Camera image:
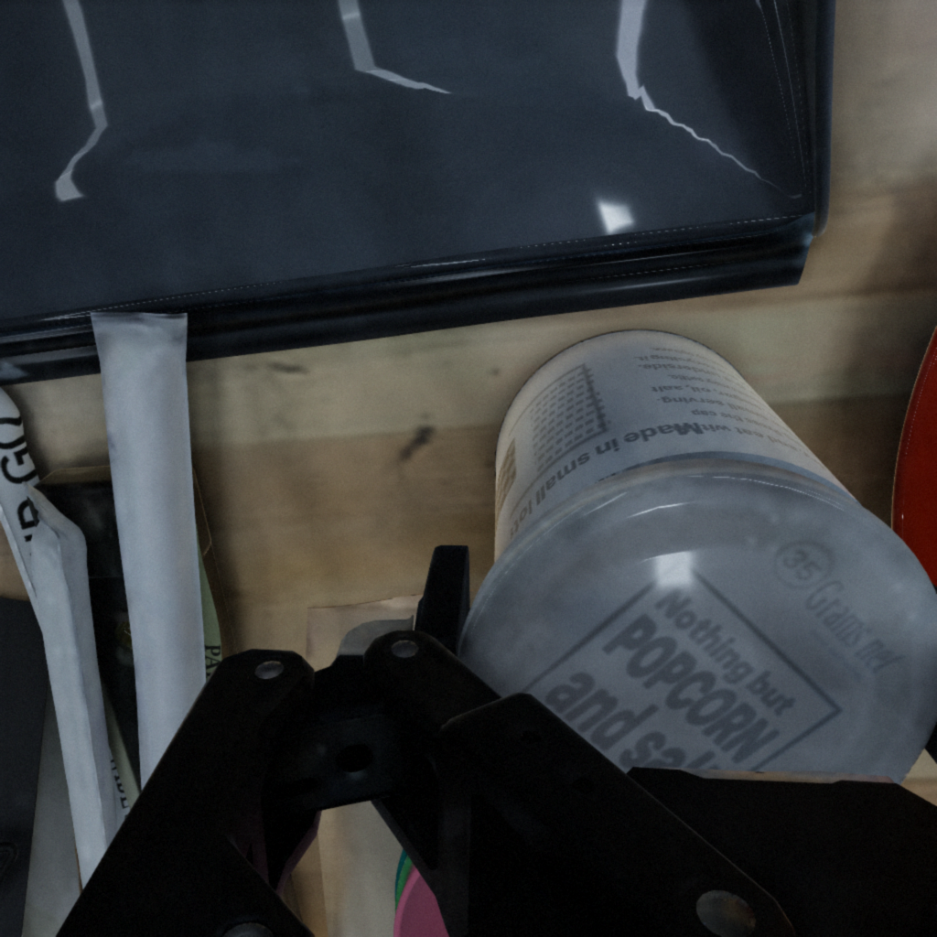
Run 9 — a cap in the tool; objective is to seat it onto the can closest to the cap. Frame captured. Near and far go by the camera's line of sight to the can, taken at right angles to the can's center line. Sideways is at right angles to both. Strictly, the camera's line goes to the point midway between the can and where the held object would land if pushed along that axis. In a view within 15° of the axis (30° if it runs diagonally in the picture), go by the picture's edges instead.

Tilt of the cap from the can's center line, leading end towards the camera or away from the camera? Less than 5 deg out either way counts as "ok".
ok
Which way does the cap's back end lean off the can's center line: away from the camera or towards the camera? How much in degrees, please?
Towards, 1 deg
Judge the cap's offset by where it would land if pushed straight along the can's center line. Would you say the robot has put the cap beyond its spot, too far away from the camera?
No
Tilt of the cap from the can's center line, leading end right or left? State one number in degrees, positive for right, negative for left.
-1
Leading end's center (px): (686, 670)
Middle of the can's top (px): (695, 641)
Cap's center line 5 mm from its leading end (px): (693, 689)
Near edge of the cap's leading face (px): (617, 471)
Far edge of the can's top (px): (745, 791)
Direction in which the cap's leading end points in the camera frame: [0.04, -0.37, 0.93]
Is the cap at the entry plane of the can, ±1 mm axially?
No
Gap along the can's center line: 11.3 mm
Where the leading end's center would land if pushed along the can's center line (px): (674, 632)
